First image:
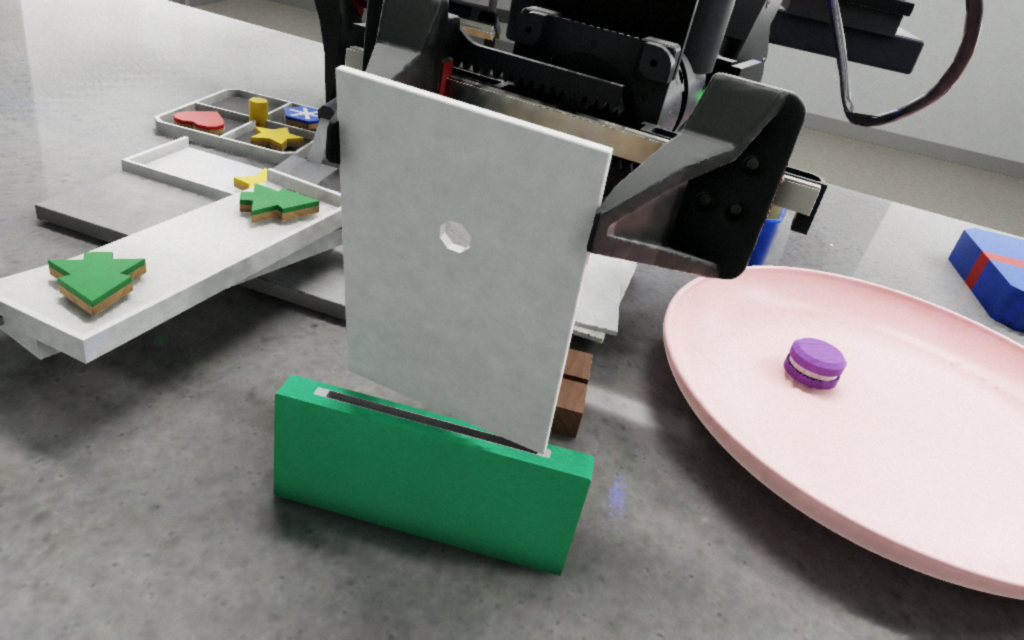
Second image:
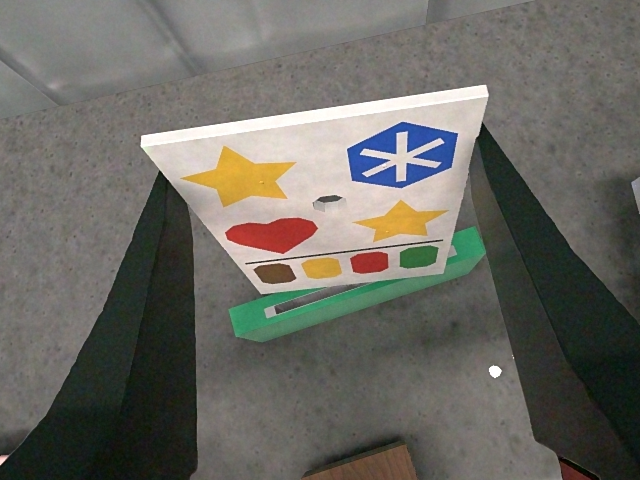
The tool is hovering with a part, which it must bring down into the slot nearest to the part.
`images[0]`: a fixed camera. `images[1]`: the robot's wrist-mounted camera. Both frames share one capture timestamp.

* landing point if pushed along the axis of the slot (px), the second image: (351, 283)
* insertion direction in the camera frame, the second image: [0.13, 0.25, 0.96]
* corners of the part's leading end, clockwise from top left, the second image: (261, 287), (441, 266), (442, 274), (261, 294)
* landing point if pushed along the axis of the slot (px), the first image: (441, 425)
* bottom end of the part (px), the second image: (350, 280)
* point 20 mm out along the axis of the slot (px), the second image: (356, 272)
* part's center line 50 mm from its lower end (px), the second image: (336, 227)
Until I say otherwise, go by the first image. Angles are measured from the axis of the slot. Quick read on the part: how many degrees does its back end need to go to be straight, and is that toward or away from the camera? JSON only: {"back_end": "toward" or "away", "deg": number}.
{"back_end": "away", "deg": 8}
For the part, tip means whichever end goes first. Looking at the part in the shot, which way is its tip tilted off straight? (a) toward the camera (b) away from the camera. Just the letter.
b
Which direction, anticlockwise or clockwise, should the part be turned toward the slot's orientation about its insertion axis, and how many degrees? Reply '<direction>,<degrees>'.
anticlockwise,12
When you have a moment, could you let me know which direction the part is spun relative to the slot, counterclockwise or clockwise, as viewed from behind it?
Clockwise
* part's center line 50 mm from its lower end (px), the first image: (453, 287)
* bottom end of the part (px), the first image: (443, 408)
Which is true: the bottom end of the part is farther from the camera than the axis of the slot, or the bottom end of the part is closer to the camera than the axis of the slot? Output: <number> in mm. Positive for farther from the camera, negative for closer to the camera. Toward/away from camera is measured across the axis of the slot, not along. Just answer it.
-1
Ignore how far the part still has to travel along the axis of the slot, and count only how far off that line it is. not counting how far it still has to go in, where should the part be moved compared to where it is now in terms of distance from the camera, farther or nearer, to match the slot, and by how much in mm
farther, 1 mm
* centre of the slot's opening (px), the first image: (431, 421)
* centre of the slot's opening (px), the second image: (359, 281)
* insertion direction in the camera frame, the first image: [-0.18, 0.84, 0.52]
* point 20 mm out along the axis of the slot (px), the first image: (439, 373)
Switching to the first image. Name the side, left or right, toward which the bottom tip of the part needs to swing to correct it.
left
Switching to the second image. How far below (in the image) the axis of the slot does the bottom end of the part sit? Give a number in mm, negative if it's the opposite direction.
1
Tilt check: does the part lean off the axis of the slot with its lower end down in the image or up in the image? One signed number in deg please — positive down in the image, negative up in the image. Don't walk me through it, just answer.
9
